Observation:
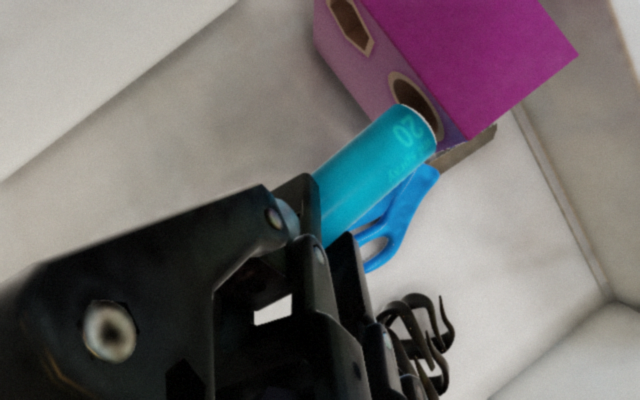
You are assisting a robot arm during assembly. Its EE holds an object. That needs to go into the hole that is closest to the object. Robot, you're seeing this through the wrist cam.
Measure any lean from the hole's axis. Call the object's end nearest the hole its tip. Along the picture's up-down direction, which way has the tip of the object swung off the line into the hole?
Upward

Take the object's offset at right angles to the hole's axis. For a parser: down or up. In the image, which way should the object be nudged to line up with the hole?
up

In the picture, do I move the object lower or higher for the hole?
Move it higher in the picture.

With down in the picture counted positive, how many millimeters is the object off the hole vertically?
5.9 mm

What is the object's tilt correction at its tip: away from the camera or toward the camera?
The tip needs 6.6° toward the camera.
